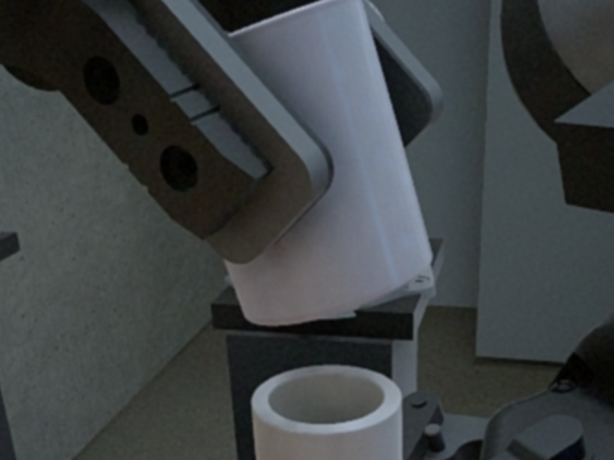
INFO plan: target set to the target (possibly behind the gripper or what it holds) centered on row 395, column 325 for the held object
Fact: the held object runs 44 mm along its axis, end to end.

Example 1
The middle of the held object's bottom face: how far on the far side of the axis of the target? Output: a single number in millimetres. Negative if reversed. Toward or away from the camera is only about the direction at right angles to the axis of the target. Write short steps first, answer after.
Bottom at [336, 285], target at [325, 395]
Gap along the axis ≈ 19.1 mm
Pushed straight on, it lands at [339, 383]
Its miss has a component of 11.5 px away from the camera
Scale that way ≈ 2.48 px/mm
Offset = 11.5 / 2.48 = 4.6 mm
Final answer: 4.6
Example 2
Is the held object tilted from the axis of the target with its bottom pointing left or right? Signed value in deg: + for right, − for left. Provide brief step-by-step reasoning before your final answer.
Bottom at [336, 285]
30 mm back along its center line: [282, 116]
If it were straight, that would be at [330, 107]
The difference has a component of 48.7 px left
At about 6.23 px/mm, that's 48.7 / 6.23 = 7.8 mm
Its rear end leans asin(7.8 / 30) = 15° that way, so its bottom points right
Final answer: 15
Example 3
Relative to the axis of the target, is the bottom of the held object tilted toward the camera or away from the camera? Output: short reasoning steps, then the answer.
If it were straight, the held object would be seen about 71° from end-on
It's seen about 75° from end-on
Its rear end leans 75 - 71 = 4° away from the camera, so its bottom points toward the camera
Final answer: toward
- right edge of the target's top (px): [402, 393]
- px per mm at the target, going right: 5.6
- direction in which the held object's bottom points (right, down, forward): [0.33, 0.89, 0.30]
